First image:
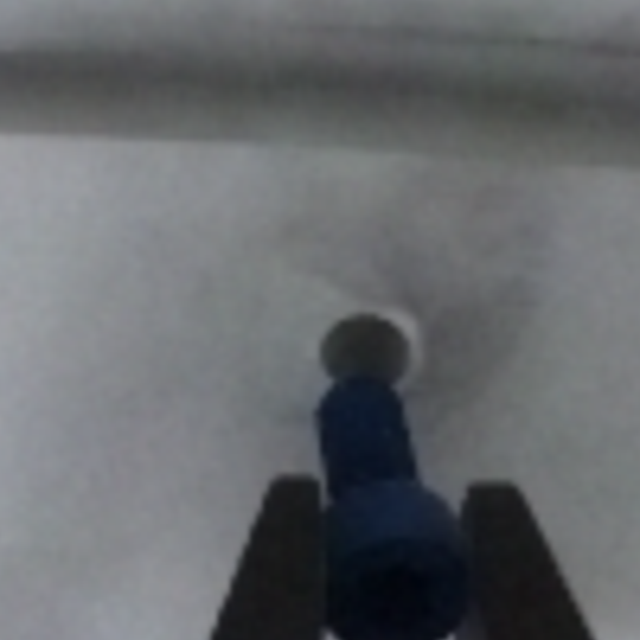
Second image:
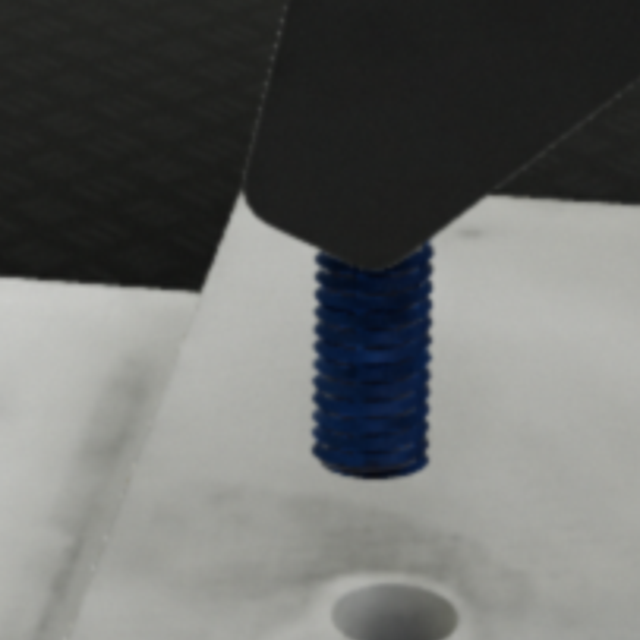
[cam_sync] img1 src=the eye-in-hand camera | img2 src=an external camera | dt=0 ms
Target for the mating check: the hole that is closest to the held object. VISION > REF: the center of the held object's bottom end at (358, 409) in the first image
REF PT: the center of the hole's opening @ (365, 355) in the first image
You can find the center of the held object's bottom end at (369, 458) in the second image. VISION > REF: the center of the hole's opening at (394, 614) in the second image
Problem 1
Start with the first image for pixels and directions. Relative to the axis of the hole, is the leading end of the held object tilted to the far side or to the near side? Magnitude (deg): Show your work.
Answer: Leading end at (358, 409)
20 mm back along its center line: (384, 540)
If it were straight, that would be at (355, 545)
The difference has a component of 4.6 px to the near side
At about 9.42 px/mm, that's 4.6 / 9.42 = 0.5 mm
Its back end leans asin(0.5 / 20) = 1° that way, so its leading end points to the far side
=> Far side, 1°
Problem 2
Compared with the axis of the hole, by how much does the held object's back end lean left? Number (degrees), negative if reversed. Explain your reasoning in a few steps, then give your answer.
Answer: Leading end at (358, 409)
20 mm back along its center line: (384, 540)
If it were straight, that would be at (355, 545)
The difference has a component of 29.2 px right
At about 12.06 px/mm, that's 29.2 / 12.06 = 2.4 mm
Its back end leans asin(2.4 / 20) = 7° that way, so its leading end points left
=> -7
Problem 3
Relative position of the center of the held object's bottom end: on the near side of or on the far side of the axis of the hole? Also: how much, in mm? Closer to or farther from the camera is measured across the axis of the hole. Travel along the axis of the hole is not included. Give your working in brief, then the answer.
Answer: The first image: leading end at (358, 409), hole at (365, 355)
The second image: leading end at (369, 458), hole at (394, 614)
Let g be the gap along the axis, d the offset away from the first image's camera, and s the offset to the right in the first image
s ≈ -0.6 mm
In the first image it looks 5.1 mm out along the axis: 0.53 g + 0.85 d = 5.1
In the second image it looks 10.7 mm out along the axis: 0.85 g - 0.02 d + 0.52 s = 10.7
Solving: g = 12.9 mm, d = -2.0 mm
=> Near side, 2.0 mm
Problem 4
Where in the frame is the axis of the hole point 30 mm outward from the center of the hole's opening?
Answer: (362, 543)
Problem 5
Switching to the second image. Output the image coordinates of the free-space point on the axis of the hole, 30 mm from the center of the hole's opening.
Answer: (411, 234)
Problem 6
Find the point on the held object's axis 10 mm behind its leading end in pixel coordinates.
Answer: (372, 323)
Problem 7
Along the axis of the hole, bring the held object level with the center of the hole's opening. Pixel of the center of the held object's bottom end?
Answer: (363, 616)
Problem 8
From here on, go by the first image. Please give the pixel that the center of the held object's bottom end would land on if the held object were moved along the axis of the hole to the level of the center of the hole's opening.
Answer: (360, 336)
